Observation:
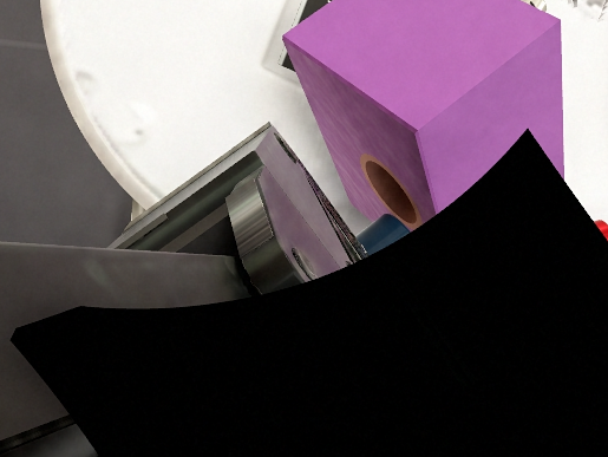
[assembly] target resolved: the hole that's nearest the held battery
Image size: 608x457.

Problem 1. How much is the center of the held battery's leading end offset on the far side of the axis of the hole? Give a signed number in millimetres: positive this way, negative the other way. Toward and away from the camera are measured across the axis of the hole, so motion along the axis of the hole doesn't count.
-7.5
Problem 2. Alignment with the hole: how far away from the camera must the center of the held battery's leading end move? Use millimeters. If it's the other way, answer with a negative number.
7.5
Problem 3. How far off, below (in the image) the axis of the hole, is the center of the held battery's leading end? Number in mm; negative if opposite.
10.0
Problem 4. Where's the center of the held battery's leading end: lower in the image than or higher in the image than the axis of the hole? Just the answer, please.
lower
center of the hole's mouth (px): (390, 192)
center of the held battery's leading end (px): (405, 236)
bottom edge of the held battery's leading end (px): (424, 261)
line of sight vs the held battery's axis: 75°
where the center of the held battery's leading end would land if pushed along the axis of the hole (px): (424, 220)
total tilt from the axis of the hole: 1°
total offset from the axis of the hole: 12.5 mm
